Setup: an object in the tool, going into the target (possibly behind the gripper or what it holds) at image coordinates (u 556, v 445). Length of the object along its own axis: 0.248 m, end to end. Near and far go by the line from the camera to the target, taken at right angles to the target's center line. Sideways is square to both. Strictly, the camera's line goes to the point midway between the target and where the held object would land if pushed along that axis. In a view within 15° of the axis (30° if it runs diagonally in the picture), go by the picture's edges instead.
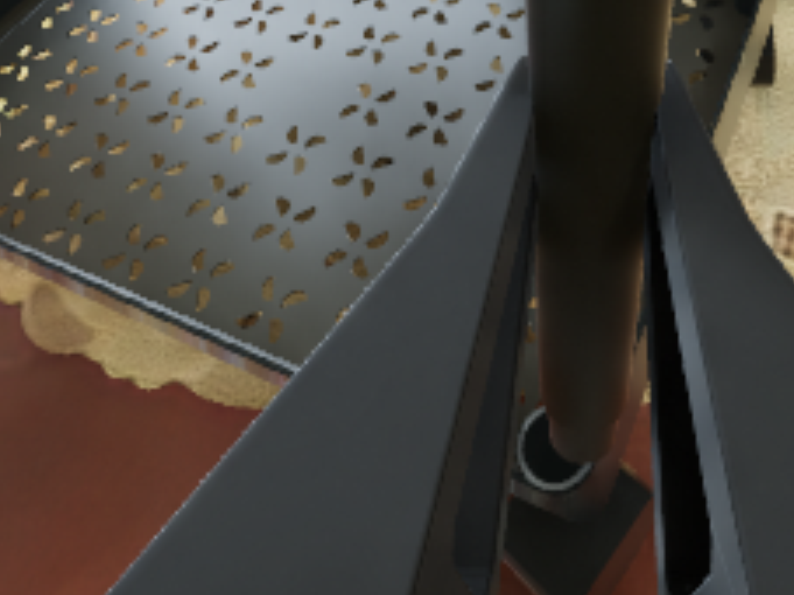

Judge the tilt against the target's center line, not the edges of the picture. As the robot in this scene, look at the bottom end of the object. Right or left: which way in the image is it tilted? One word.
left

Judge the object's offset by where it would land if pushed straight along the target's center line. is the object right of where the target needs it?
yes

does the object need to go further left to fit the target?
yes

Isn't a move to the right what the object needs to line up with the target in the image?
No

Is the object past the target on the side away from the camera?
No

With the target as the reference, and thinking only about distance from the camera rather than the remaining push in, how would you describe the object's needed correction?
Further from the camera

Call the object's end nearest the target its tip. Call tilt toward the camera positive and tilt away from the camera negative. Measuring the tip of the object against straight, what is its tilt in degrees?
+3°

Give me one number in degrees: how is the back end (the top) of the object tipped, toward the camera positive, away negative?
-3°
